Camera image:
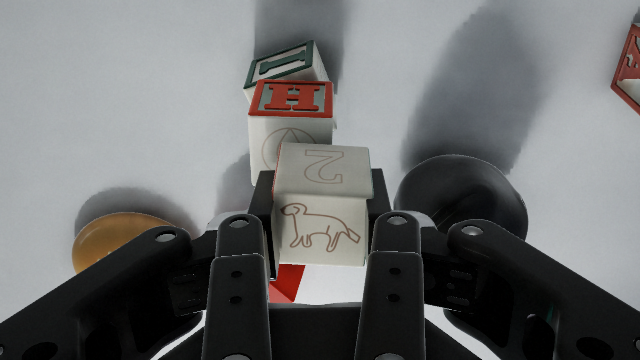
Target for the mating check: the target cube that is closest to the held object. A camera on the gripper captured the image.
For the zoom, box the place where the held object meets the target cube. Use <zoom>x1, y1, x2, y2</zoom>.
<zoom>200, 80, 460, 340</zoom>
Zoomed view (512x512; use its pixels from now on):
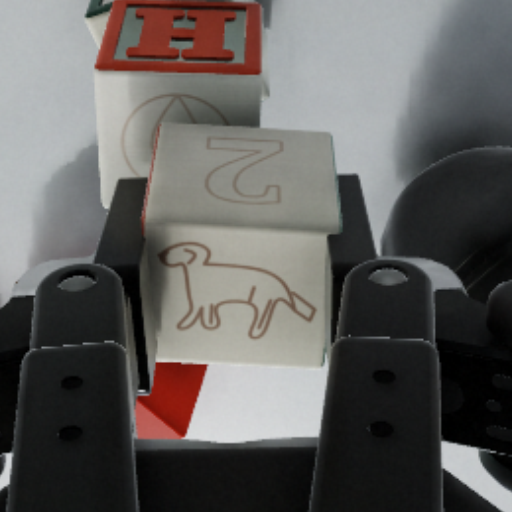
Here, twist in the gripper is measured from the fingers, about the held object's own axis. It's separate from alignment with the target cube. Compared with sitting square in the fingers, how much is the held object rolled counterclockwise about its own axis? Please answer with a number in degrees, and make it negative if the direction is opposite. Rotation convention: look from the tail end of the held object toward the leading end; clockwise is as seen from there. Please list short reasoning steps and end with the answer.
Across its leading end, its midline runs from (156, 190) to (324, 199)
Square in the fingers, that would run from (156, 196) to (325, 192)
So it's rolled about 5° clockwise
=> -5
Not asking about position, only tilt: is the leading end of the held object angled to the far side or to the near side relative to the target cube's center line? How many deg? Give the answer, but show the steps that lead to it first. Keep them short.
If it were straight, the held object would be seen about 34° from end-on
It's seen about 33° from end-on
Its tail end leans 34 - 33 = 1° to the near side, so its leading end points to the far side
=> Far side, 1°
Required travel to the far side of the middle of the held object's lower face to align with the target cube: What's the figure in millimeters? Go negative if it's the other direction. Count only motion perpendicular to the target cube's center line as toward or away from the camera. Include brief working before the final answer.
Leading end at (240, 194), target cube at (178, 145)
Gap along the axis ≈ 3.8 mm
Pushed straight on, it lands at (241, 183)
Its miss has a component of 33.2 px to the far side
Scale that way ≈ 4.56 px/mm
Offset = 33.2 / 4.56 = 7.3 mm
=> -7.3
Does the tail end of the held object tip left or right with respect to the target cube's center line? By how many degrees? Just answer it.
0°
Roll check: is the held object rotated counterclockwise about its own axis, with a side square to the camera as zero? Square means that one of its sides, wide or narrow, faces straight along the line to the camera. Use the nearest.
No
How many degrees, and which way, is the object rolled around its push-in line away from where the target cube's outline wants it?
2° clockwise.
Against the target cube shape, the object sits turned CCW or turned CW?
CW
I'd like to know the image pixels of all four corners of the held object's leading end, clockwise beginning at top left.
(157, 119), (333, 128), (317, 263), (155, 255)
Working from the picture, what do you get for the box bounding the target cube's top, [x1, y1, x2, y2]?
[91, 67, 263, 216]
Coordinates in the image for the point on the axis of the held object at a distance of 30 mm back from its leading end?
(238, 296)
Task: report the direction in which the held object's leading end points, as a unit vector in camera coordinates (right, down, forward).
[0.02, -0.54, 0.84]
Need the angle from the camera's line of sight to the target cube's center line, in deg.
32°
